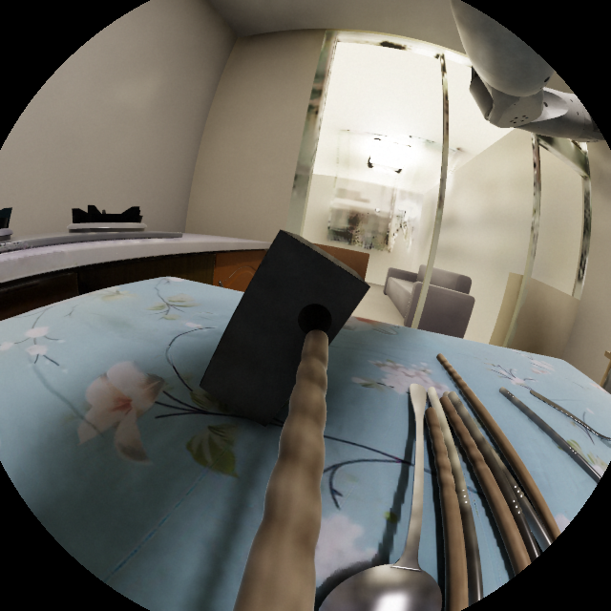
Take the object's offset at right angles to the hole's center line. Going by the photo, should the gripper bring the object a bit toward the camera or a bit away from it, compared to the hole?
A bit toward the camera, 2.6 mm.
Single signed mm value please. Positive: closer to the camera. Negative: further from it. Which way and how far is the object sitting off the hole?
-2.6
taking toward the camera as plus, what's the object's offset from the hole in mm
-2.6 mm
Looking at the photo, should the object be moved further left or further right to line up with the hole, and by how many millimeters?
Further left, 1.9 mm
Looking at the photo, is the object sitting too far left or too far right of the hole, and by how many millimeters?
Too far right, 1.9 mm
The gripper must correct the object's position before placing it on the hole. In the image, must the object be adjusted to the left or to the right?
To the left
